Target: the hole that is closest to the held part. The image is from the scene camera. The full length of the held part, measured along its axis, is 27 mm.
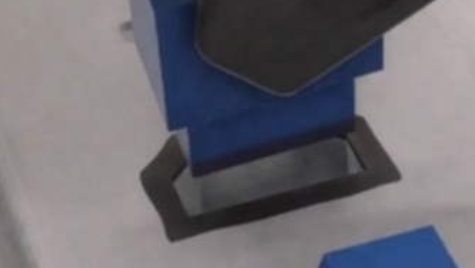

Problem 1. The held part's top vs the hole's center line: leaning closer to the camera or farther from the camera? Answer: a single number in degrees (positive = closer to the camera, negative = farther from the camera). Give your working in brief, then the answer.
Lower end at [262, 125]
10 mm back along its center line: [258, 58]
If it were straight, that would be at [255, 43]
The difference has a component of 13.2 px closer to the camera
At about 6.24 px/mm, that's 13.2 / 6.24 = 2.1 mm
Its top leans asin(2.1 / 10) = 12° that way, so its lower end points farther from the camera
Answer: 12
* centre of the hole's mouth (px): [263, 163]
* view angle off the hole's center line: 51 deg
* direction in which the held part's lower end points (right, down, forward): [0.01, 0.65, 0.76]
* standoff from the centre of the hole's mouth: 4.8 mm
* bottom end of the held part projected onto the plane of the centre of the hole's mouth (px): [265, 163]
